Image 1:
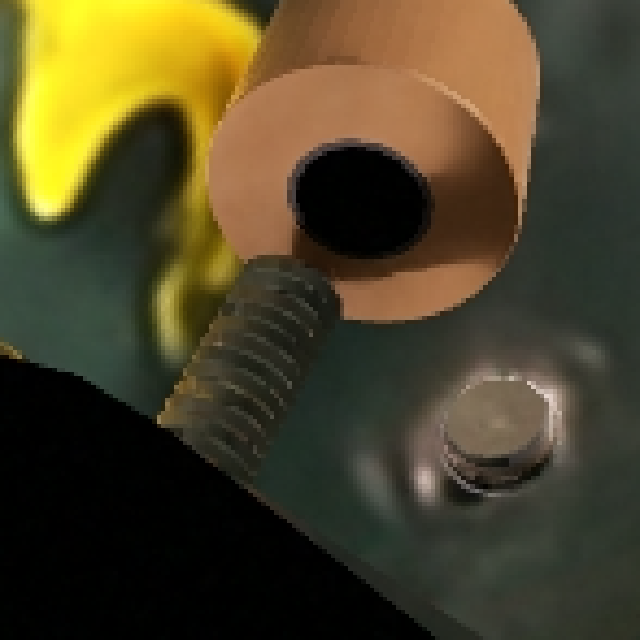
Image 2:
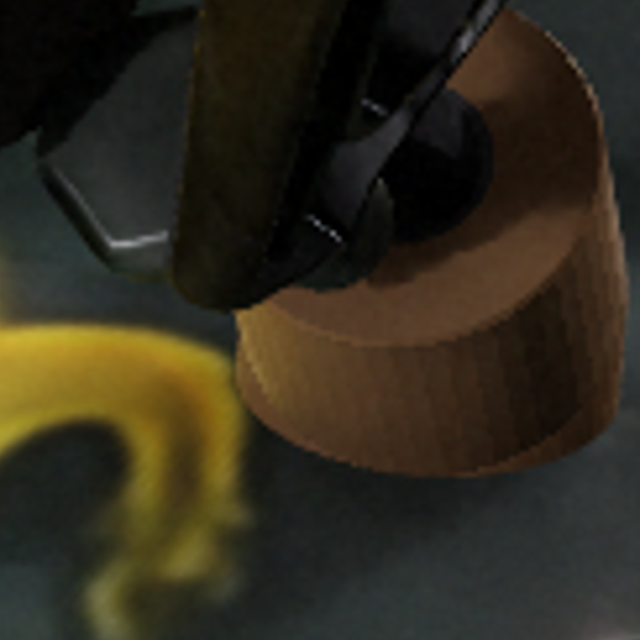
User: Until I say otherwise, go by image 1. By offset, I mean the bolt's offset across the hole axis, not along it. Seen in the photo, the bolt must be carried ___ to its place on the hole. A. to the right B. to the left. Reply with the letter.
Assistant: A

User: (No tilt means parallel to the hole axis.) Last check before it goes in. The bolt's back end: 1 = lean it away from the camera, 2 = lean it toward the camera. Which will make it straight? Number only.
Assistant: 2

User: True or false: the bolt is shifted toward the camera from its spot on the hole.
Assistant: False

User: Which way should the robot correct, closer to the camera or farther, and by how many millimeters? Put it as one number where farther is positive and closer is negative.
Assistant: -7.4 mm

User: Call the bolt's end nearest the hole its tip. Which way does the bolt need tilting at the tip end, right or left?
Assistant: Left

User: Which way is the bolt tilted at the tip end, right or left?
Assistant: Right

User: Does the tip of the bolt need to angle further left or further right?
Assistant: Further left
